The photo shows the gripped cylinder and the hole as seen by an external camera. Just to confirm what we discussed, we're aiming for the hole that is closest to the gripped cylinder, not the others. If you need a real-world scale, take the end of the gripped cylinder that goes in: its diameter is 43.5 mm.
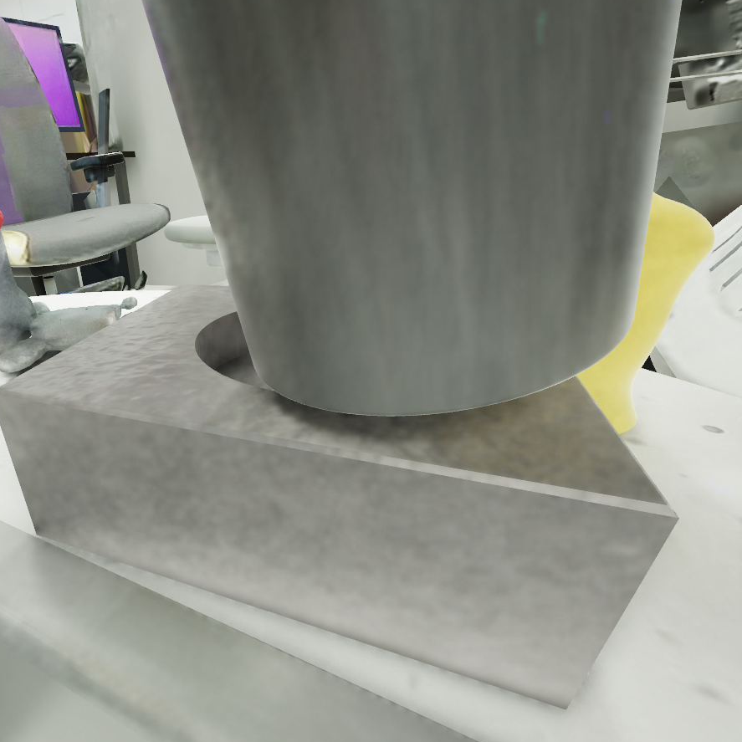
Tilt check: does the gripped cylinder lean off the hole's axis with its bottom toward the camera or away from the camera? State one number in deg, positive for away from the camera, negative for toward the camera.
6
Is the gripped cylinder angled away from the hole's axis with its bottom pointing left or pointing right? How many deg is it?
right, 13 deg
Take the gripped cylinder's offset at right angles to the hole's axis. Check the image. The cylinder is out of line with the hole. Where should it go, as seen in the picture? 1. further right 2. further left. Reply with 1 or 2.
2
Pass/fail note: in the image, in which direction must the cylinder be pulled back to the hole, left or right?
Left
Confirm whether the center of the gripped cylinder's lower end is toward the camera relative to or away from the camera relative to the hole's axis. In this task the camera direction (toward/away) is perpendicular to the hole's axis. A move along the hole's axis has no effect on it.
toward
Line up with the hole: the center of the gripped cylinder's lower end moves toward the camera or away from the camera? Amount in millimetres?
away, 13.7 mm
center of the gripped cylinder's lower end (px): (409, 322)
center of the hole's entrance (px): (322, 336)
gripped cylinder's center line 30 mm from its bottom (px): (381, 59)
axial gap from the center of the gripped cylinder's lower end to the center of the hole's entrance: 7.7 mm
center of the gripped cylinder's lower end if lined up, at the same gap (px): (324, 293)
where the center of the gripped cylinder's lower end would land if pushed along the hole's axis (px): (401, 374)
